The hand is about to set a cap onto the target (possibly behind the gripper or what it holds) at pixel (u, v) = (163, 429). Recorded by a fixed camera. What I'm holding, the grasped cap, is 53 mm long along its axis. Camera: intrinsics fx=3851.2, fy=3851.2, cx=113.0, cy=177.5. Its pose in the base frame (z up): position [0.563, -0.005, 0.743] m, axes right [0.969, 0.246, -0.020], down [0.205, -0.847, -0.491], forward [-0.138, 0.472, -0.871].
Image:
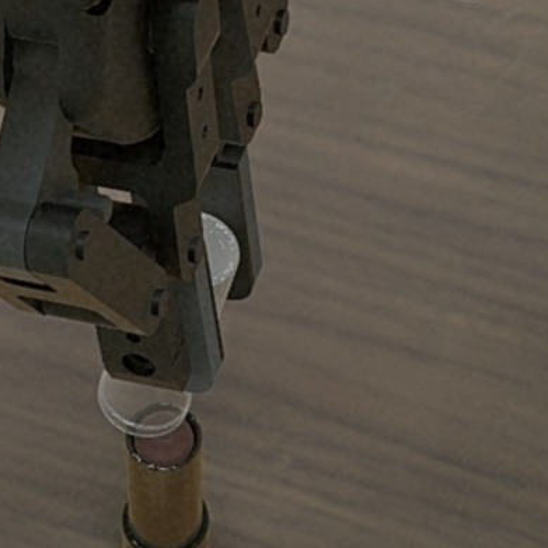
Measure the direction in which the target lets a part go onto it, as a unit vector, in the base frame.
[0.00, 0.00, -1.00]
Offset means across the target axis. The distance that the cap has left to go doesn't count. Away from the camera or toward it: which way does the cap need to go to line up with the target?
toward
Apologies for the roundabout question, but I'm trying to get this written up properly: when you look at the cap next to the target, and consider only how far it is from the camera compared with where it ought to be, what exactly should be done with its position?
Move it closer to the camera
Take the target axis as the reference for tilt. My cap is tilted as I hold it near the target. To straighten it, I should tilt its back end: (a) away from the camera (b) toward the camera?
b
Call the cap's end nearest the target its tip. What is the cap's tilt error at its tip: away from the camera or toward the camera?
The tip is off by 6.2° toward the camera.
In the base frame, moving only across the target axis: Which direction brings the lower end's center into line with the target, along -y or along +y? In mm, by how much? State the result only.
4.5 mm -y
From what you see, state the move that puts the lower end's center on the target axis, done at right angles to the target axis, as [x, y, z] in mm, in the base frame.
[5.3, -4.5, 0.0]
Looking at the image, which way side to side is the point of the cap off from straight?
Left
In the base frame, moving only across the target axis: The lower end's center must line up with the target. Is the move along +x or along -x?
+x
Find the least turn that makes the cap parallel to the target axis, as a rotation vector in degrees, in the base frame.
[9, -9, 0]
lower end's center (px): (143, 398)
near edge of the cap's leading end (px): (144, 437)
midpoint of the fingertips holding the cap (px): (180, 300)
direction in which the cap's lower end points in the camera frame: [-0.18, 0.58, 0.80]
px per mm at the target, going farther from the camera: 4.6
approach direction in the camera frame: [0.02, 0.49, 0.87]
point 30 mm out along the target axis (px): (162, 360)
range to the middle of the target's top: 75.4 cm
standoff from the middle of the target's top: 2.4 mm
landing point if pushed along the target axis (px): (143, 403)
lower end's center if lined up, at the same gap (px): (163, 423)
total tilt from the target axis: 12.9°
